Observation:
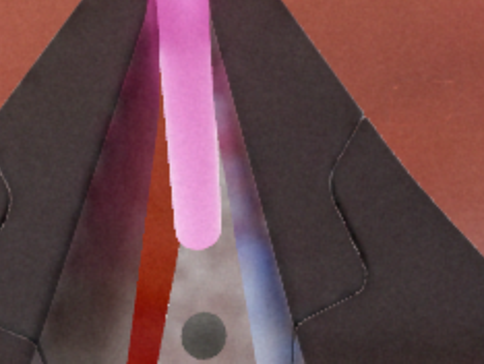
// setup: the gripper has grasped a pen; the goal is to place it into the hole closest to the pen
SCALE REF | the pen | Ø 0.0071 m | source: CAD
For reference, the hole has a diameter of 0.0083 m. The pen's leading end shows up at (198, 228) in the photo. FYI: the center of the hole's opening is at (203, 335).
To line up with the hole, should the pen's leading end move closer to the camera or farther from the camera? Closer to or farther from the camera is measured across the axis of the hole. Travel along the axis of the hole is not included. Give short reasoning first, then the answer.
Leading end at (198, 228), hole at (203, 335)
Gap along the axis ≈ 34.4 mm
Pushed straight in, it lands at (204, 350)
Its miss has a component of 15.2 px closer to the camera
Scale that way ≈ 5.81 px/mm
Offset = 15.2 / 5.81 = 2.6 mm
Answer: farther
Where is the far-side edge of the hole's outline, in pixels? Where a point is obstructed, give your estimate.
(202, 311)
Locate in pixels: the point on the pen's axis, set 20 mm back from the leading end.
(192, 137)
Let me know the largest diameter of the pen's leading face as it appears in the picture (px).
46
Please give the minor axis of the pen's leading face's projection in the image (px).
41
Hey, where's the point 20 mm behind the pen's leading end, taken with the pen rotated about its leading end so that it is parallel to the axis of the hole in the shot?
(194, 139)
